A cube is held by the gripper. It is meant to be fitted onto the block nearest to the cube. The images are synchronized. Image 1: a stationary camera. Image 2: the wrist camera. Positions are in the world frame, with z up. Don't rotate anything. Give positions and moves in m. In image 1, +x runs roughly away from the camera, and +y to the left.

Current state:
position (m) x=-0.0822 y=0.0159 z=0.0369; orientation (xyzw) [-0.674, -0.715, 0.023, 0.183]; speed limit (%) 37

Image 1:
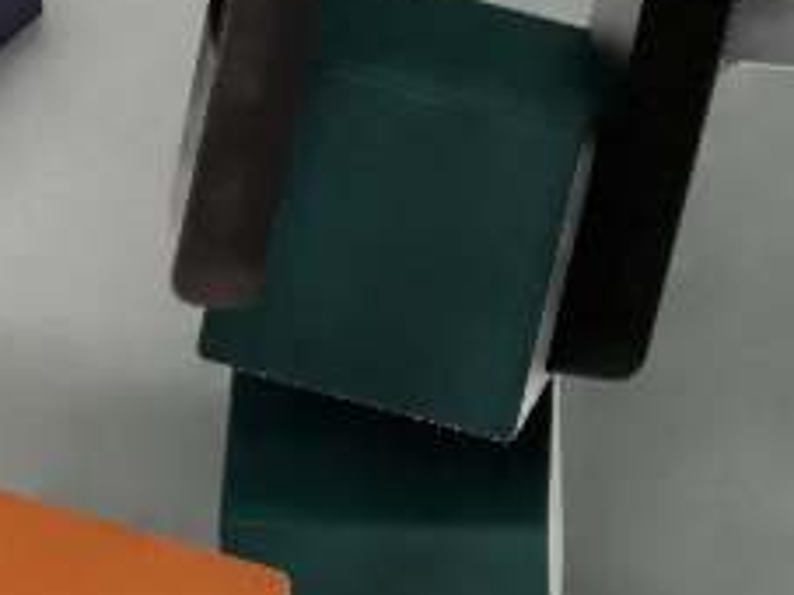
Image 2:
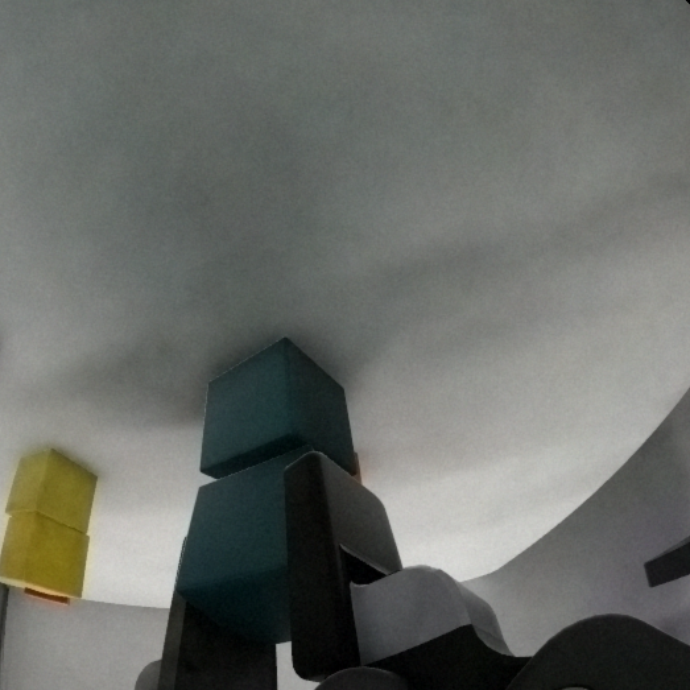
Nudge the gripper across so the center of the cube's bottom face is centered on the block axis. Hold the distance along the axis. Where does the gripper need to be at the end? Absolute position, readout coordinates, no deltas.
x=-0.0822 y=0.0159 z=0.0369
